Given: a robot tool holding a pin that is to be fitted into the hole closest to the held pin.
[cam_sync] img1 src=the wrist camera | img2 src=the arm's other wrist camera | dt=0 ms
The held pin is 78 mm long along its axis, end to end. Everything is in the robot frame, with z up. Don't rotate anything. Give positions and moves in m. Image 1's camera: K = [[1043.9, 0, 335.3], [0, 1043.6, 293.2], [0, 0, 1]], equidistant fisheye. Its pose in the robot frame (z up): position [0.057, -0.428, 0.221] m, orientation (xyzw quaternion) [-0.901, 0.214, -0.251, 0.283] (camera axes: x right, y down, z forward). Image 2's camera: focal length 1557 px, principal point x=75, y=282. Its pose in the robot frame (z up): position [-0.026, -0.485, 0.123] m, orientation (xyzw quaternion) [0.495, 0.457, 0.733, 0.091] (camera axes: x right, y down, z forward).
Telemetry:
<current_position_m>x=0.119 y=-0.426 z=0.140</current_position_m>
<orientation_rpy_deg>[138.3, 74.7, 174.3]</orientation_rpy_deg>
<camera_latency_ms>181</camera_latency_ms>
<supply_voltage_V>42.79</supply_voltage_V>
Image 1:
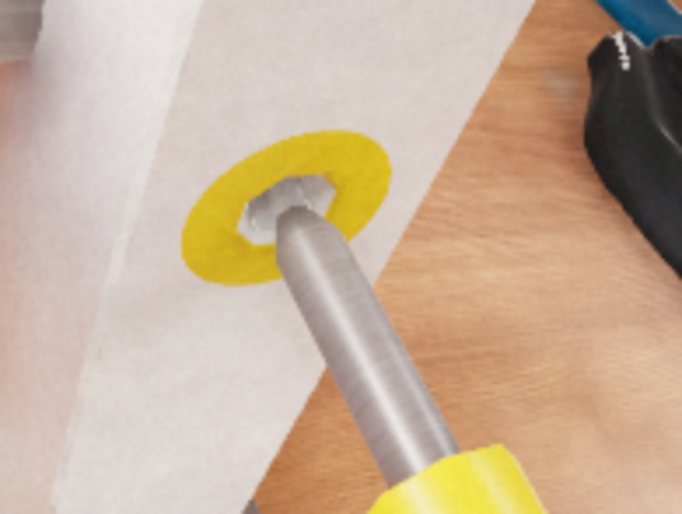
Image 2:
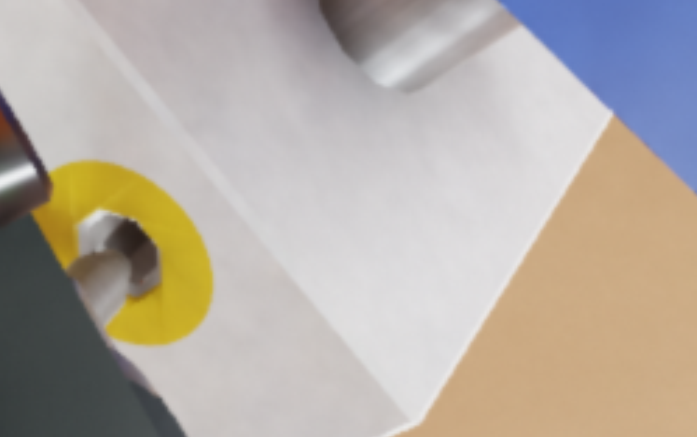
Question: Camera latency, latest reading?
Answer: 181 ms
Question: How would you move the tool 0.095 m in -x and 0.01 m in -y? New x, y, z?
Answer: x=0.024 y=-0.436 z=0.140
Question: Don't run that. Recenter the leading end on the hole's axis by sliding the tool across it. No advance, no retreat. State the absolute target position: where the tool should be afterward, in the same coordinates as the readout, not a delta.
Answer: x=0.119 y=-0.426 z=0.139
